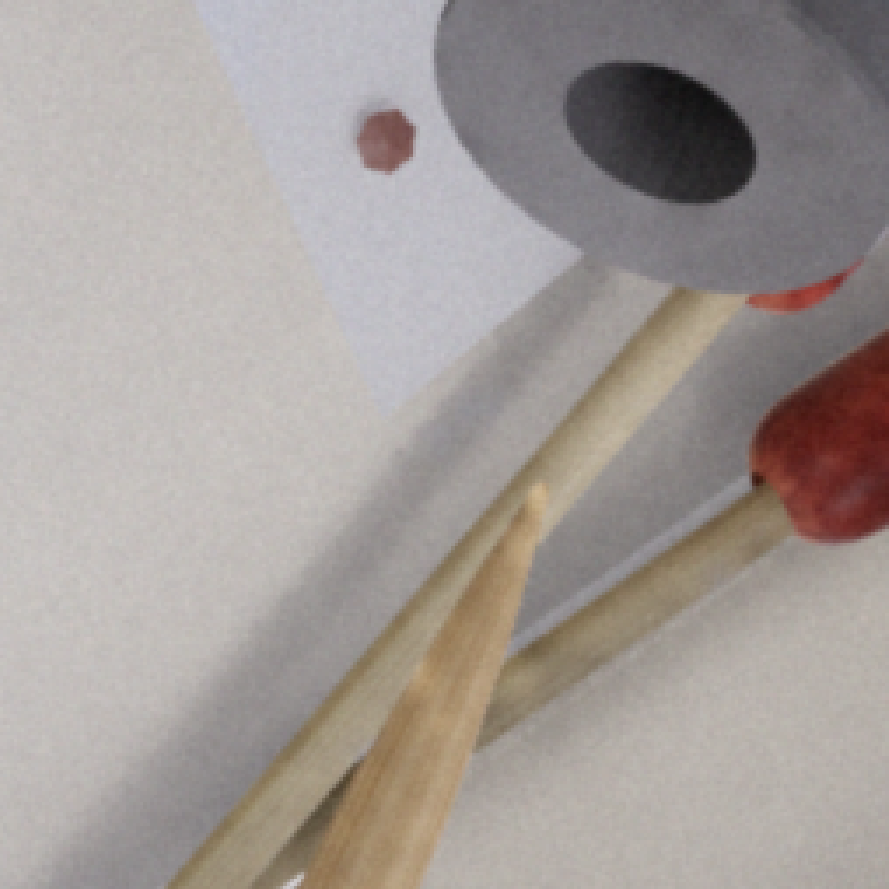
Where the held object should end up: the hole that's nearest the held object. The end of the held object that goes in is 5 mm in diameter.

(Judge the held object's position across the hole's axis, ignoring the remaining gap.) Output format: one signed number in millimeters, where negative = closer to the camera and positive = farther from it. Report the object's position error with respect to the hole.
4.6
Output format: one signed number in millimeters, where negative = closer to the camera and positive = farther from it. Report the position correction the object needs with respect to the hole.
-4.6
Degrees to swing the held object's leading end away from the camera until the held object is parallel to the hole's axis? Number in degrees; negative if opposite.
0
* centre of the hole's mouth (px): [659, 134]
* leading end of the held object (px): [548, 476]
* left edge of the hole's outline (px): [566, 91]
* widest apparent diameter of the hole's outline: 204 px
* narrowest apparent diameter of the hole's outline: 125 px
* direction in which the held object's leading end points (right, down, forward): [0.38, -0.80, 0.46]
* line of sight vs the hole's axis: 53 degrees
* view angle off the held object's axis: 61 degrees
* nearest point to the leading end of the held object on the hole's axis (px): [528, 413]
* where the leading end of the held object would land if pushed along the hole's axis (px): [674, 202]
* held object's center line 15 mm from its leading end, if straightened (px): [426, 741]
